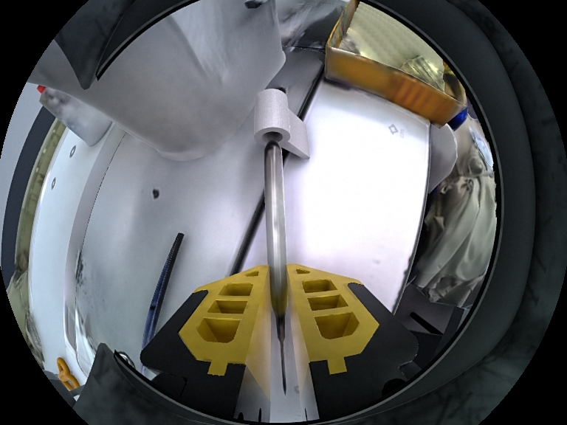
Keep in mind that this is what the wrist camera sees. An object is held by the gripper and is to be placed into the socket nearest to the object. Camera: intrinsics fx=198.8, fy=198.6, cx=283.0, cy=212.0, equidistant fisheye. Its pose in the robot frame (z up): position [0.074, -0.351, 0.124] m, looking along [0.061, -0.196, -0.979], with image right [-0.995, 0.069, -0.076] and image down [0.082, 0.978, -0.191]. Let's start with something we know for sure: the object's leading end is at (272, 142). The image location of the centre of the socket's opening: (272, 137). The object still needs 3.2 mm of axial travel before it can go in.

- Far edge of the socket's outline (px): (272, 143)
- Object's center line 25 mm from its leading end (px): (274, 187)
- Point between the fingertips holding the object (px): (278, 272)
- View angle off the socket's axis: 57°
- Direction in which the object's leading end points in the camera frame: [-0.05, -0.99, 0.12]
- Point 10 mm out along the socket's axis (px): (272, 153)
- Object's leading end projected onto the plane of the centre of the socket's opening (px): (272, 137)
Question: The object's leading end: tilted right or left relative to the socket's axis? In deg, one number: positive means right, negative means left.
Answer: 0
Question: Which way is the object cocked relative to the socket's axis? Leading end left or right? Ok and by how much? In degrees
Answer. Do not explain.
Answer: 0°
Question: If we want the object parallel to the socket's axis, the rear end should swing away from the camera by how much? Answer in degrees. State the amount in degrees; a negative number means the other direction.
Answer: -4
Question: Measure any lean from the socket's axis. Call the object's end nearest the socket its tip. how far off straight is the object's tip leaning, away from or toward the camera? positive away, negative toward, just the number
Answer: -4°
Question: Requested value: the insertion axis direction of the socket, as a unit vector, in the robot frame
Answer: [-0.02, -1.00, 0.00]
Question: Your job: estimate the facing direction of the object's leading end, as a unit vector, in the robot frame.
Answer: [-0.03, -1.00, 0.07]
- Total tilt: 4°
